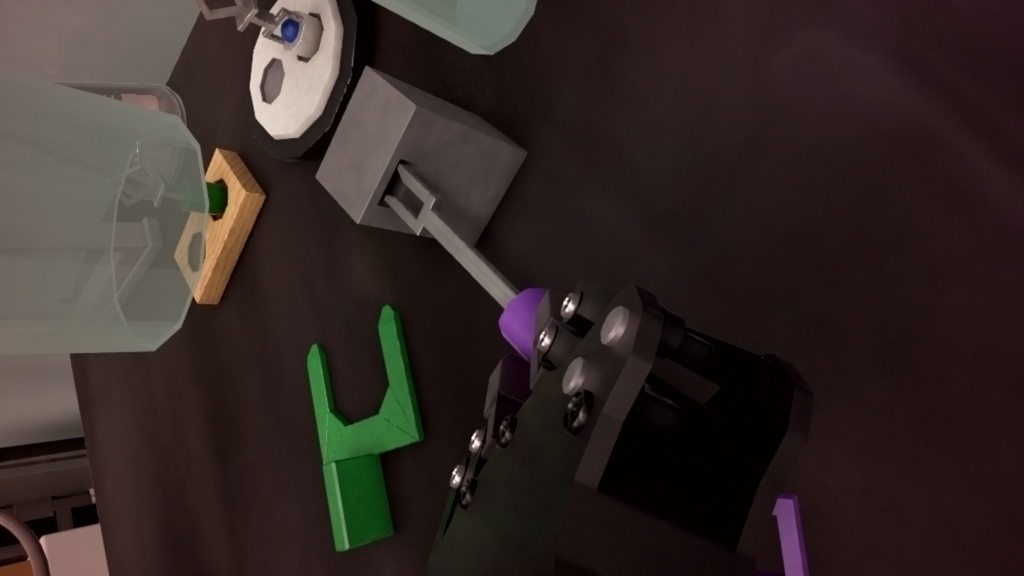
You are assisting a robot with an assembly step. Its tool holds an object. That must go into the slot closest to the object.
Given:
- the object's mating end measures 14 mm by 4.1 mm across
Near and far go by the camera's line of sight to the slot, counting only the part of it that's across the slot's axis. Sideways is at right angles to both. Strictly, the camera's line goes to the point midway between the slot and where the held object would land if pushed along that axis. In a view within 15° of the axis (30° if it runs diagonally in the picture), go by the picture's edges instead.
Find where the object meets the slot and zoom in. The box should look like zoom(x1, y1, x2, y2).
zoom(350, 120, 530, 300)
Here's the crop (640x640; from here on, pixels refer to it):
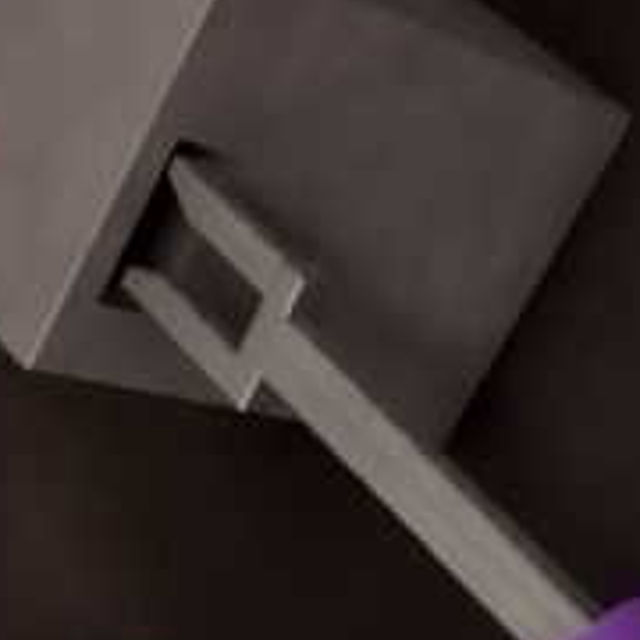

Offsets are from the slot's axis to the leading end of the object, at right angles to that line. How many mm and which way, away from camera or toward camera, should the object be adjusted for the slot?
1.9 mm away from the camera.

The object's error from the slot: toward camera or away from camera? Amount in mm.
Toward camera, 1.9 mm.

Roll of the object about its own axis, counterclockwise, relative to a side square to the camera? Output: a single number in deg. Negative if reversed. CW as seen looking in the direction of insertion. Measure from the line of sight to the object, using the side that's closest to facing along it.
+28.5

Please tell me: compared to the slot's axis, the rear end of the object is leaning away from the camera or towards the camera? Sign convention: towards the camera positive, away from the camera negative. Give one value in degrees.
-0.6

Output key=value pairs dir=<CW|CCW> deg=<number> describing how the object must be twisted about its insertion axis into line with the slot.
dir=CW deg=5.3

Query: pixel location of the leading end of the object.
[163, 222]

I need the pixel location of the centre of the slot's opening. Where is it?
[169, 230]

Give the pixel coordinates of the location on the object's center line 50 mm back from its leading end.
[471, 530]

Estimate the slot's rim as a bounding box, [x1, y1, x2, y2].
[94, 137, 243, 318]

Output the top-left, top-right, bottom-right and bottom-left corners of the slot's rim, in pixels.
[178, 137], [243, 158], [160, 318], [94, 303]

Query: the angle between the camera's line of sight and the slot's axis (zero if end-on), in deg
43.6 degrees

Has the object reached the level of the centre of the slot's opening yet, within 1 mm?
Yes

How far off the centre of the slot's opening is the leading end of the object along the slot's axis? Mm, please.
0.7 mm

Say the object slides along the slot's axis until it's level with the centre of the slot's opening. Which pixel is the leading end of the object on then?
[159, 219]

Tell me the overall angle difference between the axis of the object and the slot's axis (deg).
1.0 degrees
